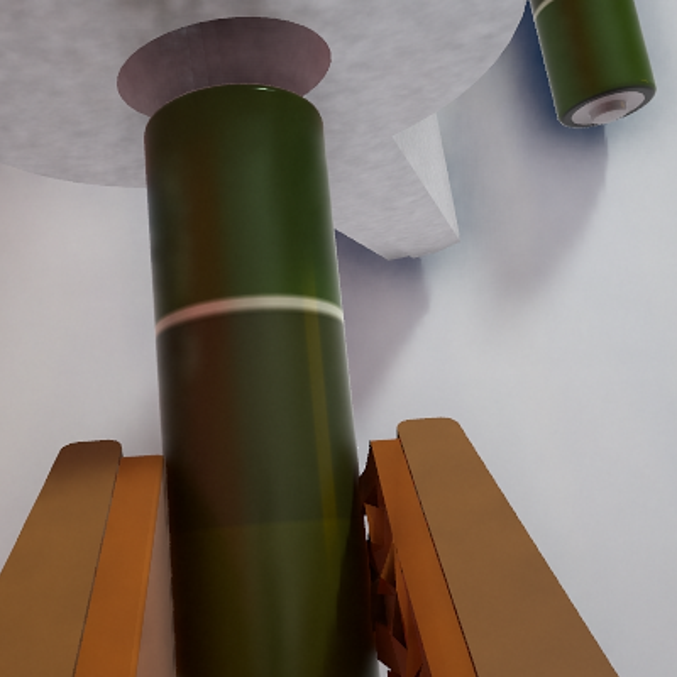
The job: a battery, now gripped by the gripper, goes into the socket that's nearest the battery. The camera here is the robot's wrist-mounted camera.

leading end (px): (231, 109)
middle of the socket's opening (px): (224, 76)
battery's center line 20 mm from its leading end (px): (251, 353)
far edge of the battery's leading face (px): (237, 146)
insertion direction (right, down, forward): [-0.15, -0.98, 0.16]
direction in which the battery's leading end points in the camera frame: [-0.08, -0.97, 0.22]
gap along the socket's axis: 3 mm
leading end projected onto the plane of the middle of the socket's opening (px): (226, 72)
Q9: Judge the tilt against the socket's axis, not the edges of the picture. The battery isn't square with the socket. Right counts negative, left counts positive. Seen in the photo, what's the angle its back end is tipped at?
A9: 4°
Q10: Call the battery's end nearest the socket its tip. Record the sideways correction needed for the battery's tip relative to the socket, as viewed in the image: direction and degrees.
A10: Left, 4°
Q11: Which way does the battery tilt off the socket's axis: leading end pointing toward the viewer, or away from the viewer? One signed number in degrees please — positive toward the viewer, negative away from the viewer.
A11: -3
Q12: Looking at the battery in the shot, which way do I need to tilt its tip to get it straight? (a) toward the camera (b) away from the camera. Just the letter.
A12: a
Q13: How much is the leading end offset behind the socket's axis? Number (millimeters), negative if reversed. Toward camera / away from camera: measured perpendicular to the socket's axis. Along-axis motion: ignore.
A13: -1
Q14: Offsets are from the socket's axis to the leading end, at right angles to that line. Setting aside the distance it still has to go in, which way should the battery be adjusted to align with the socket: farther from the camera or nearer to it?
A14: Farther
